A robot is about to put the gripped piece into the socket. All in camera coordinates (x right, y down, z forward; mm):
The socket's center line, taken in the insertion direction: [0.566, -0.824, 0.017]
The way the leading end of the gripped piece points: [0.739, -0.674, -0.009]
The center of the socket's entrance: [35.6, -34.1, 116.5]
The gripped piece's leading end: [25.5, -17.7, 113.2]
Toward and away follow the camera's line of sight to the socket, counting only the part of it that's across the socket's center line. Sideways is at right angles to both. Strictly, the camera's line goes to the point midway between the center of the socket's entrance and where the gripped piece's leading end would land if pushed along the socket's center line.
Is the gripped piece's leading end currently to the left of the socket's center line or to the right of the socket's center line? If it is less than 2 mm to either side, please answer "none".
none

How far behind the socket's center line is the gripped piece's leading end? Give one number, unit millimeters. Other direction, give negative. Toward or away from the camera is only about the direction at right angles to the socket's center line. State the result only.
-2.8

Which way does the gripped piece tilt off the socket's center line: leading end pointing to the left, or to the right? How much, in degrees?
13° right

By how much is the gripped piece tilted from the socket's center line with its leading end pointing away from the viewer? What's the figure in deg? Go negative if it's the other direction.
0
